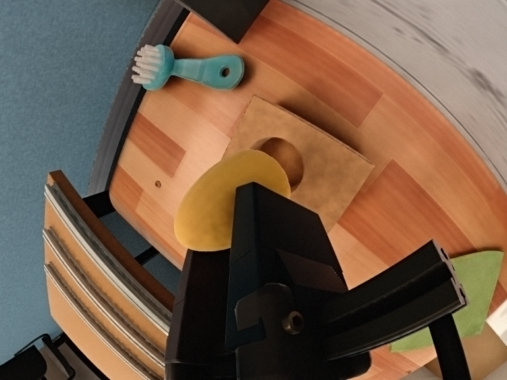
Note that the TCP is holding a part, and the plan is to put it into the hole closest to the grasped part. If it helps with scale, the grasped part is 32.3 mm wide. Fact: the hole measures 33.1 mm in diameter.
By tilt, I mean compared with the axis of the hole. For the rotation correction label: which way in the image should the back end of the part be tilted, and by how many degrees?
Right, 10.3°
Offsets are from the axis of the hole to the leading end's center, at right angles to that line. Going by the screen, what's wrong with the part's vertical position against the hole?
It's low
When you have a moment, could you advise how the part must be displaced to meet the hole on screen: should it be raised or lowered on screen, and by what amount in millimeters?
Raised, 3 mm
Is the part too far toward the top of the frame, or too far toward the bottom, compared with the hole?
Too far toward the bottom
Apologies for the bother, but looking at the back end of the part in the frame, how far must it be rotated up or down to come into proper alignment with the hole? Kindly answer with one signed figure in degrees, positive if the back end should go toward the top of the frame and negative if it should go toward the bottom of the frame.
+6.0°
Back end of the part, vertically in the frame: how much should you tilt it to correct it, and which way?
6.0°, up
